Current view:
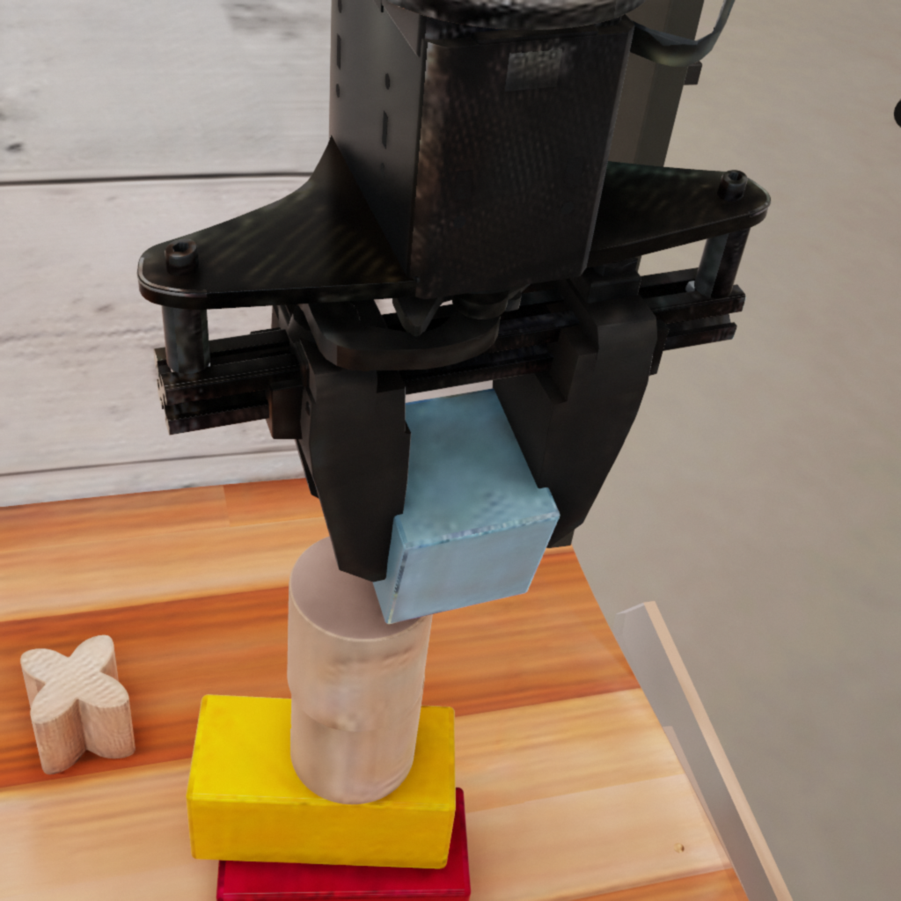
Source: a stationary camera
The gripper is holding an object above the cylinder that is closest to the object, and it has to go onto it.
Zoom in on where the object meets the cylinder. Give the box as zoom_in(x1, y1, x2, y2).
zoom_in(230, 300, 650, 720)
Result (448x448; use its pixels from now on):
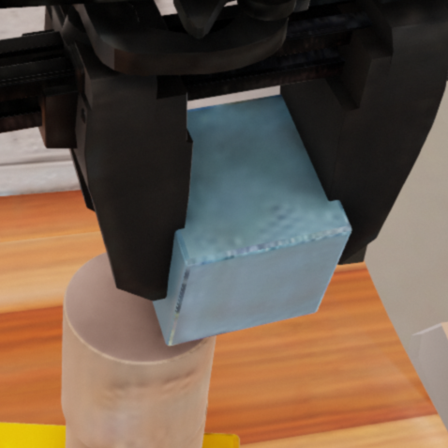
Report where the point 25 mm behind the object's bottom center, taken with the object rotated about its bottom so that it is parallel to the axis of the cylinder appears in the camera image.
(231,161)
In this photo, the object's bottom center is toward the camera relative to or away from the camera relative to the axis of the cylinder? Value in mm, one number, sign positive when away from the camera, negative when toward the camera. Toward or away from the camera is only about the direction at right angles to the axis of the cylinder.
4.7
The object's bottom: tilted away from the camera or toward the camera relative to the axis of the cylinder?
Away
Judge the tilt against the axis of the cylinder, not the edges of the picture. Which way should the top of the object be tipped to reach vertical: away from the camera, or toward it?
away
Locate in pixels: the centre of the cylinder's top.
(142,301)
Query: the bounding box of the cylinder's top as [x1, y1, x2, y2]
[63, 244, 219, 362]
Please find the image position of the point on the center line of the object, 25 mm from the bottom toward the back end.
(238,183)
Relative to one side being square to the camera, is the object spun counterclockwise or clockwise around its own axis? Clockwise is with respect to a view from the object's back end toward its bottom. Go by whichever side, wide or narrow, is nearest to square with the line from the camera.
Counterclockwise
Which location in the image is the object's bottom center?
(218,261)
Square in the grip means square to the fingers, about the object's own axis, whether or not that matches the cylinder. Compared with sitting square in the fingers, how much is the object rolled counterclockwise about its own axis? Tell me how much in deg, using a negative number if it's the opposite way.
-1
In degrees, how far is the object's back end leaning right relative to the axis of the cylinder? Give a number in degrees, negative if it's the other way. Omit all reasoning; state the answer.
3
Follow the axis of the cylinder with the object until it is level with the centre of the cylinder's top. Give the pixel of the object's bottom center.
(214,290)
